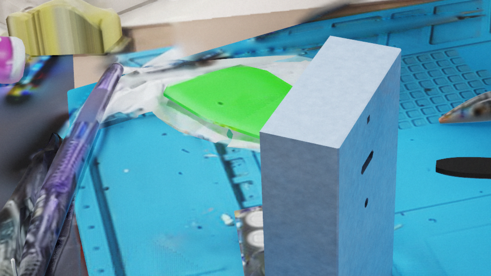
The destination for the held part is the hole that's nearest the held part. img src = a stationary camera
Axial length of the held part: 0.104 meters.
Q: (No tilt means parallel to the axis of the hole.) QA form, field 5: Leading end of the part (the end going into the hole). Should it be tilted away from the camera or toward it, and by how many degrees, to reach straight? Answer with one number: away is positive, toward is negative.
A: 8°
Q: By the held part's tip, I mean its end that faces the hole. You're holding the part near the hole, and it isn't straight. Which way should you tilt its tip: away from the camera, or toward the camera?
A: away
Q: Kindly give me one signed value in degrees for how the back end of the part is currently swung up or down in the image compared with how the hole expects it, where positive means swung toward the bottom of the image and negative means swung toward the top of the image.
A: -10°
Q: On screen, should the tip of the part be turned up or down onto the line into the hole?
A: up
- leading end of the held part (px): (436, 166)
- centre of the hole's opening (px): (367, 162)
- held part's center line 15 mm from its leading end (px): (479, 167)
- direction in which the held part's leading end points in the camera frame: [-0.98, -0.04, 0.22]
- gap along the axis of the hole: 24.0 mm
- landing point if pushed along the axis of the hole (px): (370, 152)
